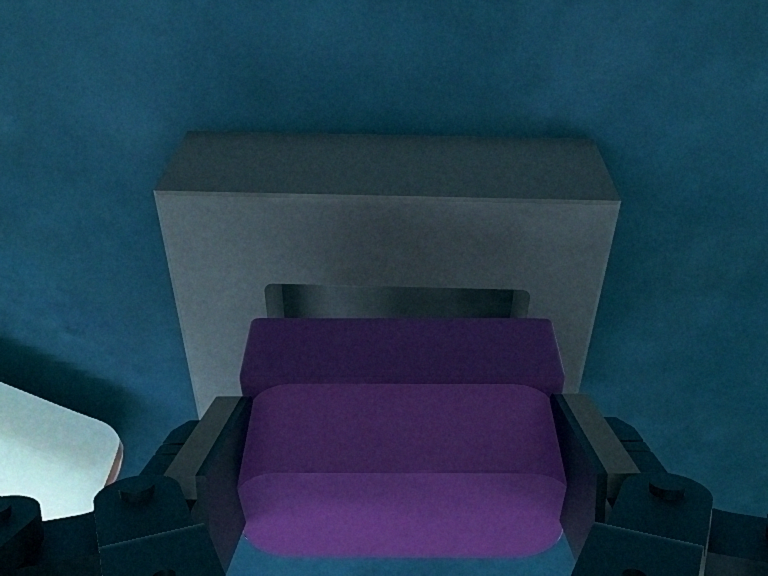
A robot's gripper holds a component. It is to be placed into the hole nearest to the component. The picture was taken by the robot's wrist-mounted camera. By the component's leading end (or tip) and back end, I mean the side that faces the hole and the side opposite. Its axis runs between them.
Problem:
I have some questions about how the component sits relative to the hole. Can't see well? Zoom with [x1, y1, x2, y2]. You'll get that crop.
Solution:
[160, 100, 620, 560]
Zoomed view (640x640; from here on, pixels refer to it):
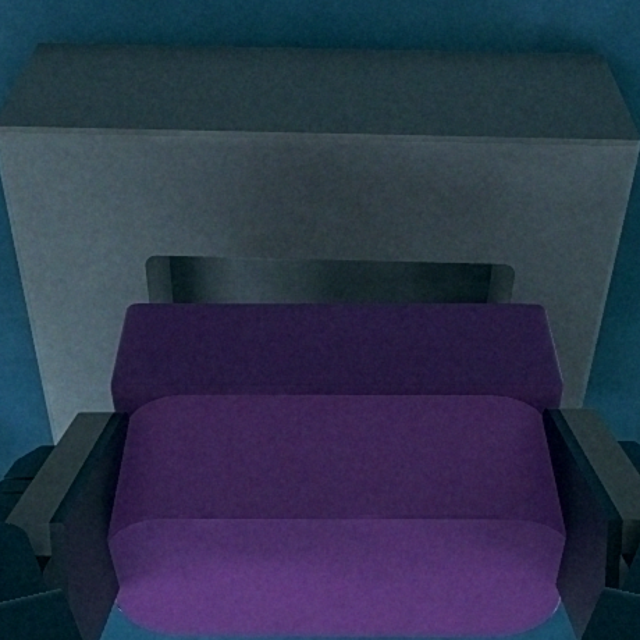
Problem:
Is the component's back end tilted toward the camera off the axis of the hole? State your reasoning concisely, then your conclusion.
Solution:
If it were straight, the component would be seen about 43° from end-on
It's seen about 47° from end-on
Its back end leans 47 - 43 = 4° away from the camera, so its leading end points toward the camera
So: No
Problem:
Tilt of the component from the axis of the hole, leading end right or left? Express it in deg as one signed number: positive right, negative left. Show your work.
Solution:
Leading end at (334, 374)
30 mm back along its center line: (336, 528)
If it were straight, that would be at (331, 518)
The difference has a component of 5.5 px right
At about 7.05 px/mm, that's 5.5 / 7.05 = 0.8 mm
Its back end leans asin(0.8 / 30) = 2° that way, so its leading end points left
So: -2
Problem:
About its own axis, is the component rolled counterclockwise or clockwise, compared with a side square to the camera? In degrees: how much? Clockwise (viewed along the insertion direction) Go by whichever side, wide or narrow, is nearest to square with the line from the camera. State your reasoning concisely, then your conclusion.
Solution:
Across its leading end, its midline runs from (136, 374) to (533, 374)
Square to the camera, that would run from (136, 376) to (534, 372)
So it's rolled about 1° clockwise
So: Clockwise, 1°
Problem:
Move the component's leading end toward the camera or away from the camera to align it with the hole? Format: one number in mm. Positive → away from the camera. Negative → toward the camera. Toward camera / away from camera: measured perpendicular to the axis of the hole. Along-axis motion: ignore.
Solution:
13.9
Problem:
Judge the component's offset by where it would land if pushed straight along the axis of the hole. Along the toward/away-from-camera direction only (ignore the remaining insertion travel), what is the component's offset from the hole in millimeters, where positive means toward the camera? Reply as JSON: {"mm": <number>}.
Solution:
{"mm": 13.9}
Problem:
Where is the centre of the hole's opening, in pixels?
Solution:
(327, 333)
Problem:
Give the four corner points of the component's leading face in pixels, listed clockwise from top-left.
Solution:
(124, 301), (547, 302), (521, 438), (146, 437)
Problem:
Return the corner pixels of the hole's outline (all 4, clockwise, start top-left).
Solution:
(144, 255), (516, 264), (494, 404), (159, 394)
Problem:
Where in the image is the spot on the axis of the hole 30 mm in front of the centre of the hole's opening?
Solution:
(324, 447)
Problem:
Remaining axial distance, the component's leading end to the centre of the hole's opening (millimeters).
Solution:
26.8 mm
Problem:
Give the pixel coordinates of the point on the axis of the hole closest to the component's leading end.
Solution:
(324, 433)
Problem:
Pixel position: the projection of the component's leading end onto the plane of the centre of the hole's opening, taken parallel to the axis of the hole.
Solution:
(336, 275)
